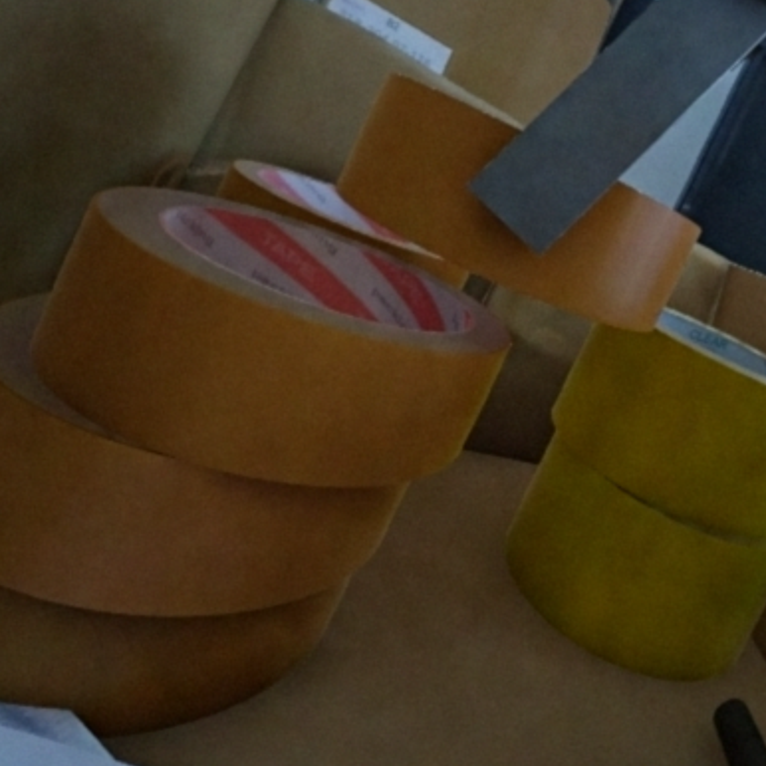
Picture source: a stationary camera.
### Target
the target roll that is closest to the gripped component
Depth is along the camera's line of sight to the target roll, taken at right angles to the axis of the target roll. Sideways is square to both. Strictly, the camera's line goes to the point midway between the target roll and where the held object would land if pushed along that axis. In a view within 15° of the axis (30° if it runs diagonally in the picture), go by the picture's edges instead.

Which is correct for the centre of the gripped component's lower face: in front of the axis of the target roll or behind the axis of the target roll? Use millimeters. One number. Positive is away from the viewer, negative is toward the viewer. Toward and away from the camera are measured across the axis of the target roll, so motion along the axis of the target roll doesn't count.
14
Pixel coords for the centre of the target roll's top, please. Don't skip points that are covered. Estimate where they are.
(336, 269)
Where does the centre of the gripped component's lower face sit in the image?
(507, 260)
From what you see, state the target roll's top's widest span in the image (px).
445 px
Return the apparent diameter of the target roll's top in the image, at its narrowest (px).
93 px
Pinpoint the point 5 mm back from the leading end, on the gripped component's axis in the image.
(514, 246)
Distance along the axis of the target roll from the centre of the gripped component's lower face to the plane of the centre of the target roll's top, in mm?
19 mm
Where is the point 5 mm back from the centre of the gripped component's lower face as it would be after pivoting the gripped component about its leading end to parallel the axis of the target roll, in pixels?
(514, 246)
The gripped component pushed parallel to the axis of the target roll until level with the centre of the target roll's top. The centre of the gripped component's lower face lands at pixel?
(482, 314)
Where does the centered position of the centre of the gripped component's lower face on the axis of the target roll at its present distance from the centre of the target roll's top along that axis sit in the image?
(365, 206)
